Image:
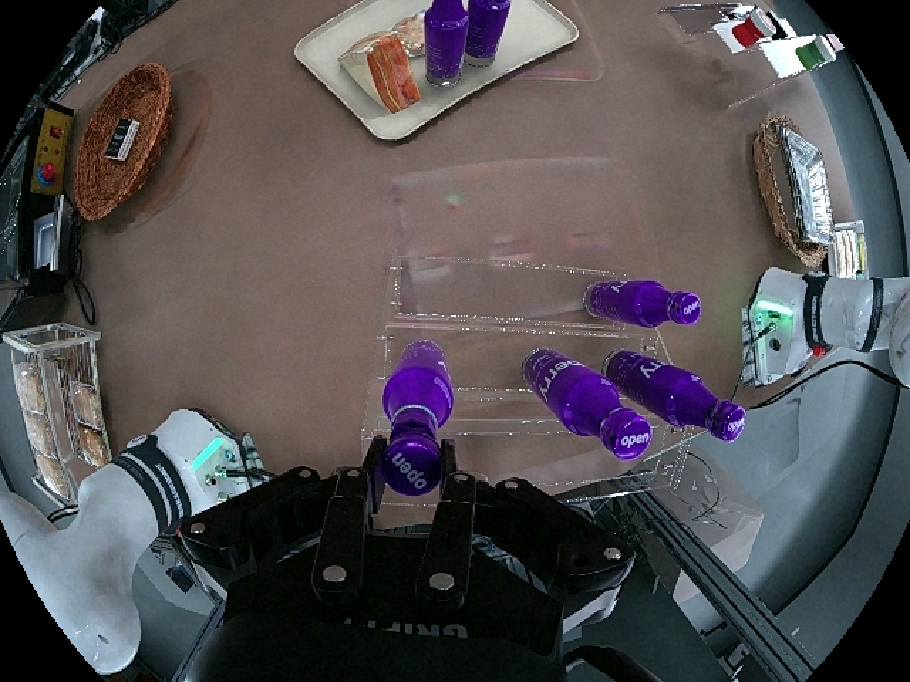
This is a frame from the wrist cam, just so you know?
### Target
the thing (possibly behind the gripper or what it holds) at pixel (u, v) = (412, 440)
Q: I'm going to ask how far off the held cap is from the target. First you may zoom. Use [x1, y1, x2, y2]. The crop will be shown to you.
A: [350, 380, 500, 530]
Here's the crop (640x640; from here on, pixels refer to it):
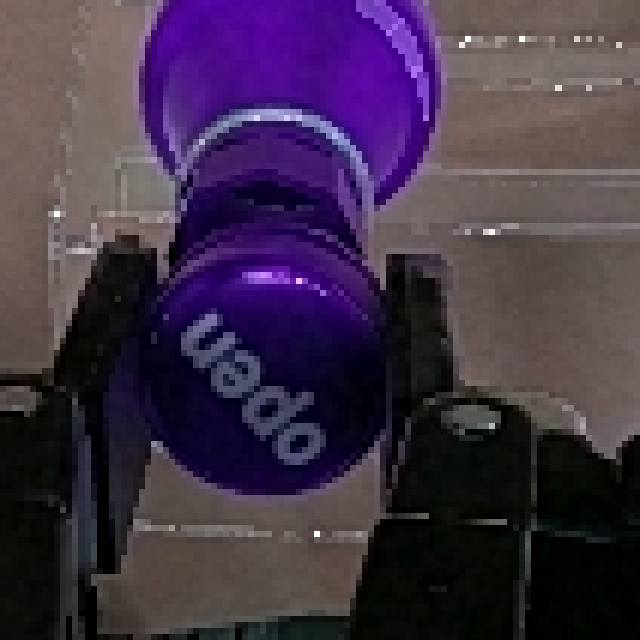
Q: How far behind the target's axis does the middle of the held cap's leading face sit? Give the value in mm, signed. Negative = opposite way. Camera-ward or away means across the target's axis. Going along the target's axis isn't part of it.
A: 7
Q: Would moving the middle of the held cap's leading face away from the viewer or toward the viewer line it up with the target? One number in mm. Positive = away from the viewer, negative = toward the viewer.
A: -7
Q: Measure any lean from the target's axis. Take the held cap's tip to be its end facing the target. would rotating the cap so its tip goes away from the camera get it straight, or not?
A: no
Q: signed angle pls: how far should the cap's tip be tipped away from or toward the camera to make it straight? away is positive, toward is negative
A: -12°
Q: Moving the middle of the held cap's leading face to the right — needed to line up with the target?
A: no
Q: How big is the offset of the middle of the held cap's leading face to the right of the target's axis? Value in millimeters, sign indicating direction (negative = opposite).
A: 2
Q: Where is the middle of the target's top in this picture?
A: (265, 258)
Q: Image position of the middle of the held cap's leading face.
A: (274, 339)
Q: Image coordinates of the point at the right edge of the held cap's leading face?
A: (396, 355)
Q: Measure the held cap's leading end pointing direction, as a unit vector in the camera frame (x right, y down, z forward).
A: [-0.04, 0.06, 1.00]
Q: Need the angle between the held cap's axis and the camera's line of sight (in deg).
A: 17°
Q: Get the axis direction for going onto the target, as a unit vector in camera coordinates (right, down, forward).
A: [-0.06, -0.15, 0.99]
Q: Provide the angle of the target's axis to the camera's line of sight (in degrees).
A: 26°
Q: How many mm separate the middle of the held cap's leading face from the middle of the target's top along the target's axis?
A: 7 mm
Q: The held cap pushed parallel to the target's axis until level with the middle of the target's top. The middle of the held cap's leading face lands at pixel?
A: (276, 313)
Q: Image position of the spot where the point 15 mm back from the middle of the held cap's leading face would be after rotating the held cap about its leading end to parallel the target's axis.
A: (267, 404)
